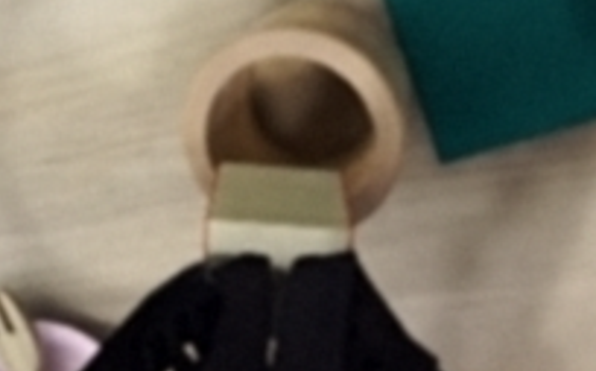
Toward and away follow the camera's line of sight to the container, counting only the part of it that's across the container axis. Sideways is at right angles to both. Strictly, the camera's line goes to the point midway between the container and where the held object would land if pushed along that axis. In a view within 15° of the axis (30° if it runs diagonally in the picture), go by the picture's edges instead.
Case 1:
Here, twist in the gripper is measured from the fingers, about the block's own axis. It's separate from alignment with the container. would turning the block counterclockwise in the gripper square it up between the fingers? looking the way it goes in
yes
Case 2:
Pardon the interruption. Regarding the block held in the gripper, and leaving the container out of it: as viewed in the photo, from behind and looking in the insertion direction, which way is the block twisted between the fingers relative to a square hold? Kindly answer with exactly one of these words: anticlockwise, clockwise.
clockwise
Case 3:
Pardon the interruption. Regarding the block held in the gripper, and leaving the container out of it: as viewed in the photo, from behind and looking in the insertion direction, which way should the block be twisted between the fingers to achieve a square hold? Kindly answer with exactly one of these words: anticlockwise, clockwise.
anticlockwise
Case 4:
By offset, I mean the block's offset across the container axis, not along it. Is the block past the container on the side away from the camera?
Yes
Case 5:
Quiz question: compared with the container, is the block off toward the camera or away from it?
Away from it
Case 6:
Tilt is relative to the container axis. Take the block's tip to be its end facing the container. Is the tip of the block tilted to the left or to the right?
The tip is tilted to the left.
